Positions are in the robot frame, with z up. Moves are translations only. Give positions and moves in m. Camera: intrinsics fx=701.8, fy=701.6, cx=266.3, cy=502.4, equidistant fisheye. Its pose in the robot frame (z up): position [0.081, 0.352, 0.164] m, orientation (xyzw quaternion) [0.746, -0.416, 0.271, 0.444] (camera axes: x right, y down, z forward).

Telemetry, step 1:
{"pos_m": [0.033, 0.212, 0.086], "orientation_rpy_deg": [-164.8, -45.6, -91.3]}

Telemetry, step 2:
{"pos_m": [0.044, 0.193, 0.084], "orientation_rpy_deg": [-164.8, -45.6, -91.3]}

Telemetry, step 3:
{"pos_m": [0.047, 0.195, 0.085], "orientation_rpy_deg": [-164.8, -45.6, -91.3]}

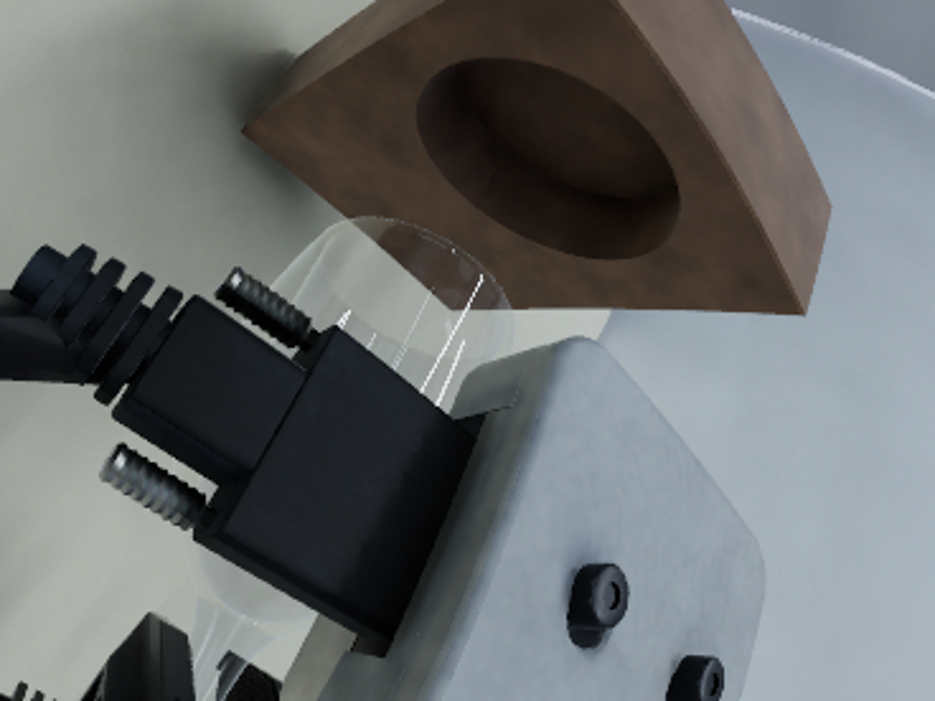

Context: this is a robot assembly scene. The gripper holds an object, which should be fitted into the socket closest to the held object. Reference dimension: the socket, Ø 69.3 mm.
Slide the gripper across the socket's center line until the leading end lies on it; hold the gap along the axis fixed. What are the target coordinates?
[0.047, 0.219, 0.110]
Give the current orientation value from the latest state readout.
[-164.8, -45.6, -91.3]
